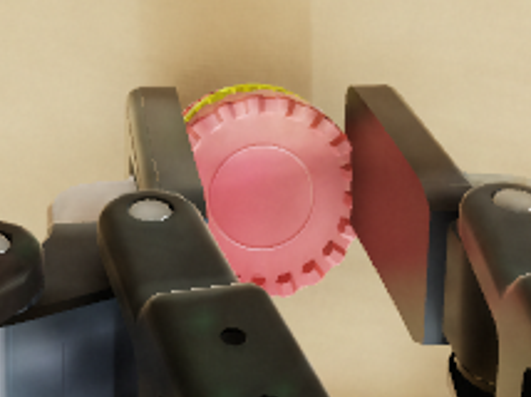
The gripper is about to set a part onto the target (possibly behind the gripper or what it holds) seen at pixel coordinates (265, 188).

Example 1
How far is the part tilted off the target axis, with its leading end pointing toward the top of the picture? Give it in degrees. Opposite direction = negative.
+15
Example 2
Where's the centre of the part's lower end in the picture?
(257, 188)
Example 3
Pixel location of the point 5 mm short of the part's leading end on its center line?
(263, 199)
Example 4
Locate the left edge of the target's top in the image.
(168, 188)
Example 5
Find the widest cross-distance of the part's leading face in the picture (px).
202 px
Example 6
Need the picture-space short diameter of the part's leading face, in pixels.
195 px
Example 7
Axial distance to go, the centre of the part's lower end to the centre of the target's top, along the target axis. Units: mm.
Hard to tell from nearly end-on: about 5 to 25 mm. A side view would help.
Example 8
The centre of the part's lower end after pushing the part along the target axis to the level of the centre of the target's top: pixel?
(249, 185)
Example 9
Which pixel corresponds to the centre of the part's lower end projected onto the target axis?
(275, 191)
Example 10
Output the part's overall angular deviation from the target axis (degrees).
15 degrees
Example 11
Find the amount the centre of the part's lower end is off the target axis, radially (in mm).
2.8 mm
